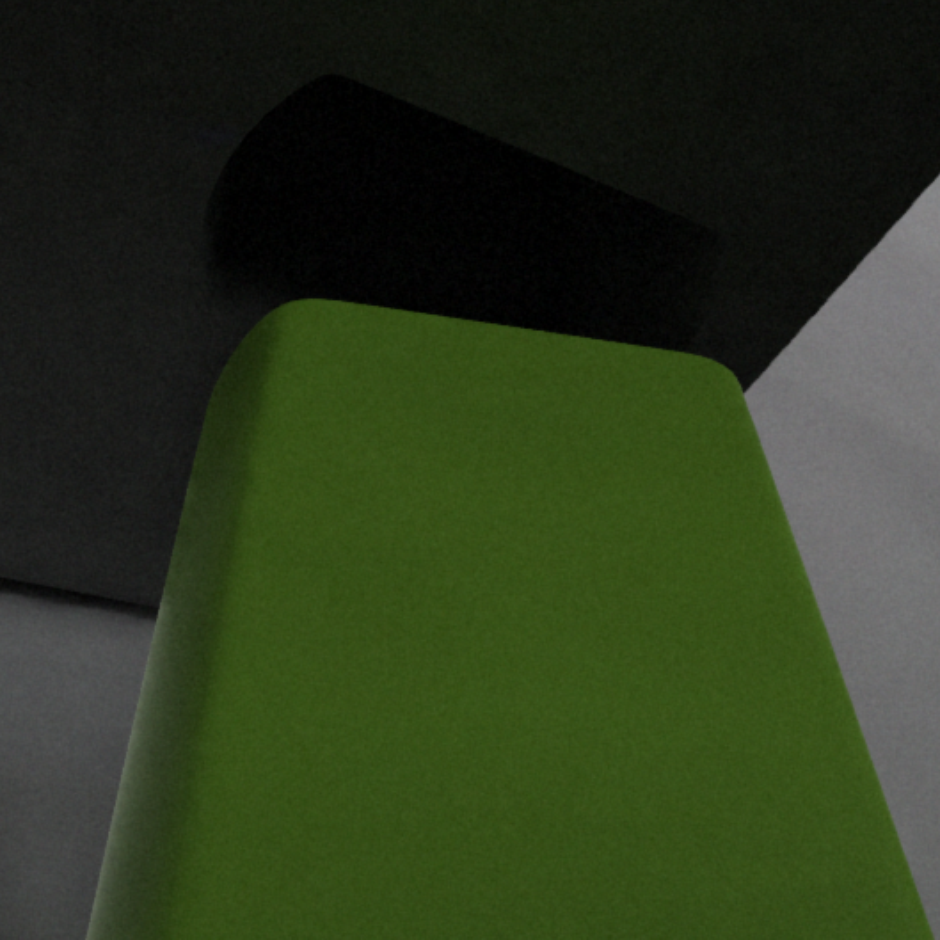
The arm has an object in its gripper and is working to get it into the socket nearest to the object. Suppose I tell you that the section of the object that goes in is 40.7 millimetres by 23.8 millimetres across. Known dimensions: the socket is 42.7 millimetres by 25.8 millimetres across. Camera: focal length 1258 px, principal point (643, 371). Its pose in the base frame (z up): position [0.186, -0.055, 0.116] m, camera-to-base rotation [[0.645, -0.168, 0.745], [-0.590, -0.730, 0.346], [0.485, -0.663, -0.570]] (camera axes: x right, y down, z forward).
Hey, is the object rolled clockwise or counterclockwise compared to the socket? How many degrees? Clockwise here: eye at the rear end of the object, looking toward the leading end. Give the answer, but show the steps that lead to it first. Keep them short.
Across its leading end, its midline runs from (206, 414) to (726, 476)
Matched to the socket, that would run from (221, 364) to (699, 516)
So it's rolled about 14° counterclockwise
=> Counterclockwise, 14°
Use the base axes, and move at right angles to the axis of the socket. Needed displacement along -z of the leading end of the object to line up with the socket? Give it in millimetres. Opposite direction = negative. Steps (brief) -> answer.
Move right ≈ 0.2 mm, along [0.75, -0.48, 0.46]
Move to the far side ≈ 0.4 mm, along [0.38, -0.25, -0.89]
z: 0.2 × 0.46 + 0.4 × -0.89 = -0.3 mm
=> 0.3
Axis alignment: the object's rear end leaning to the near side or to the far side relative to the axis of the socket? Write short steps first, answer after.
If it were straight, the object would be seen about 48° from end-on
It's seen about 45° from end-on
Its rear end leans 48 - 45 = 3° to the near side, so its leading end points to the far side
=> Near side
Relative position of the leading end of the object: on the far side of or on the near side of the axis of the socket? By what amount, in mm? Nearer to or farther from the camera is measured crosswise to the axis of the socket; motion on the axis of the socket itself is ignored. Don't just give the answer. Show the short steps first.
Leading end at (482, 447), socket at (471, 275)
Gap along the axis ≈ 19.5 mm
Pushed straight in, it lands at (469, 271)
Its miss has a component of 4.1 px to the near side
Scale that way ≈ 9.23 px/mm
Offset = 4.1 / 9.23 = 0.4 mm
=> Near side, 0.4 mm
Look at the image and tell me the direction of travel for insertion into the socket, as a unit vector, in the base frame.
[0.54, 0.84, 0.00]
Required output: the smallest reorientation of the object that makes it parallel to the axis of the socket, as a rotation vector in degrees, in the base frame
[2, -2, 2]
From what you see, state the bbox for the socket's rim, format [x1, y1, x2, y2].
[199, 81, 725, 422]
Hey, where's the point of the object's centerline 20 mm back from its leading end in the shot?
(496, 682)
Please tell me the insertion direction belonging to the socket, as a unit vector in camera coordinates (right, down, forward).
[-0.15, -0.70, 0.69]
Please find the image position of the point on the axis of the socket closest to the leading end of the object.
(485, 451)
